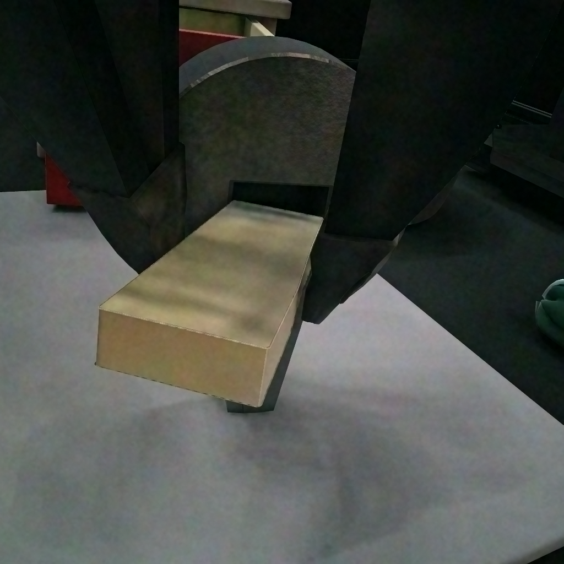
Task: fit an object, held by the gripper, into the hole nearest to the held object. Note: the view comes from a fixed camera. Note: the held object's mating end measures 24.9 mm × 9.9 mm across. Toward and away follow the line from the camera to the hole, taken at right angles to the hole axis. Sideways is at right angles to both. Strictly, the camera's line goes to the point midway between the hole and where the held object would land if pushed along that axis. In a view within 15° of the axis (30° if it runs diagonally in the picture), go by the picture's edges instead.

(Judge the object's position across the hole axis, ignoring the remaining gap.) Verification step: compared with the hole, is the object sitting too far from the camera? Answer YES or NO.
YES

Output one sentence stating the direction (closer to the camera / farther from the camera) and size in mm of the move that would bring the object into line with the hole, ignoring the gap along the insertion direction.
Move it 2.9 mm closer to the camera.

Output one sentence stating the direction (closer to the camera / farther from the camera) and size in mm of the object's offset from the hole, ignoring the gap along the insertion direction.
The object is 2.9 mm farther from the camera.

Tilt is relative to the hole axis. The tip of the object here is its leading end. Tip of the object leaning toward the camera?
No

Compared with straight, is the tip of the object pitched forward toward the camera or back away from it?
The tip is pitched back away from the camera.

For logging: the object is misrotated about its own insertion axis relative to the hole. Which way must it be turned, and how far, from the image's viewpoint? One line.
counterclockwise 2 degrees

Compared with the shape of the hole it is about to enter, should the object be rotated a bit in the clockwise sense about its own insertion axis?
No

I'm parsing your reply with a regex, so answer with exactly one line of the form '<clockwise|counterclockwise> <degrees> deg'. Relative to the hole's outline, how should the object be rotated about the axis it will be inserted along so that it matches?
counterclockwise 2 deg

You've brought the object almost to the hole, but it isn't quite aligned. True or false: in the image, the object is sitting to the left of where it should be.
True

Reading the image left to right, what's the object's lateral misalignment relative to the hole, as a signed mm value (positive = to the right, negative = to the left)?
-3.6 mm

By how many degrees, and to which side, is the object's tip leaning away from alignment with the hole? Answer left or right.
15 degrees, right

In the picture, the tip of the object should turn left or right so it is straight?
left

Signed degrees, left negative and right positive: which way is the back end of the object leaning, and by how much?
-15°
